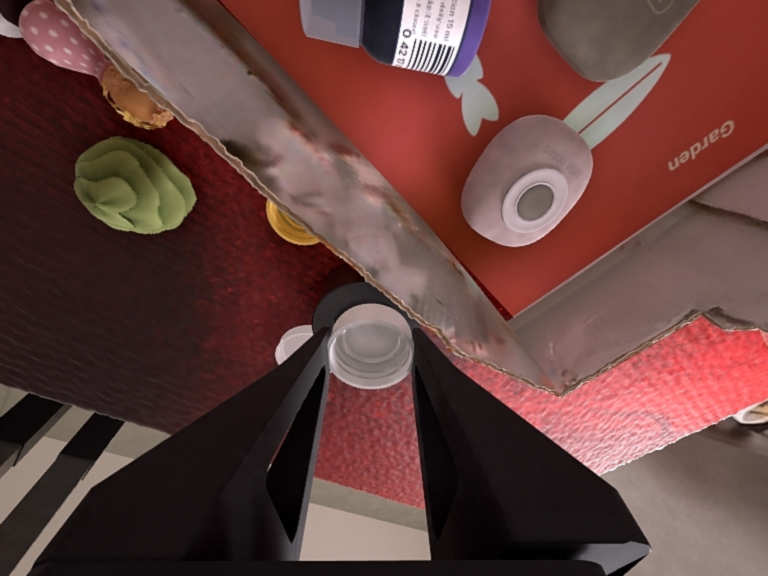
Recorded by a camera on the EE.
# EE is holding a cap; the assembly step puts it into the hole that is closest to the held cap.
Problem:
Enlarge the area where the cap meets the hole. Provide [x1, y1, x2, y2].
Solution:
[260, 180, 500, 420]
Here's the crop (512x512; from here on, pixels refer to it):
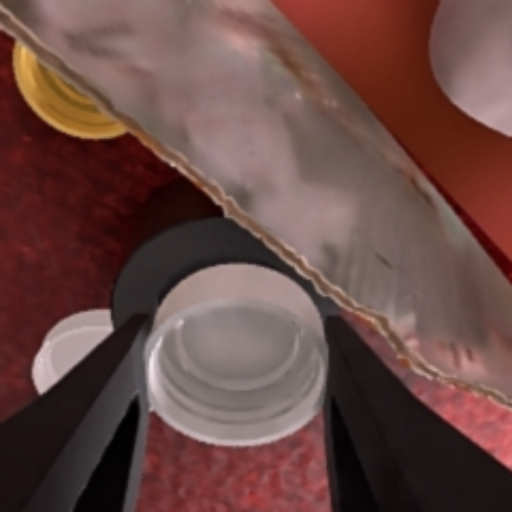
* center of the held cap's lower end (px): (238, 331)
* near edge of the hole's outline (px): (223, 254)
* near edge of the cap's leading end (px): (235, 260)
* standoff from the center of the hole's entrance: 3.17 cm
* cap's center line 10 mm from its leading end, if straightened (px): (241, 367)
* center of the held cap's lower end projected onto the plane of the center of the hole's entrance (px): (232, 243)
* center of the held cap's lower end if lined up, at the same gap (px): (233, 407)
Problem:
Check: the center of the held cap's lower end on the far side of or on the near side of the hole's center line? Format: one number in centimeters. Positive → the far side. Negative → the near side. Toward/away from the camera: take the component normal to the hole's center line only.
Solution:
-2.23
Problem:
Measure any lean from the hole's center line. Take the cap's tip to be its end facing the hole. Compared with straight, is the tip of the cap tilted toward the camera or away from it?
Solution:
The tip is tilted 5° away from the camera.
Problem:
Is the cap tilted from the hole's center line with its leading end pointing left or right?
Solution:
right
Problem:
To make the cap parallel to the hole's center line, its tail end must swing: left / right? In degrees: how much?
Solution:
4 degrees right
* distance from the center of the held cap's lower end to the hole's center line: 2.24 cm
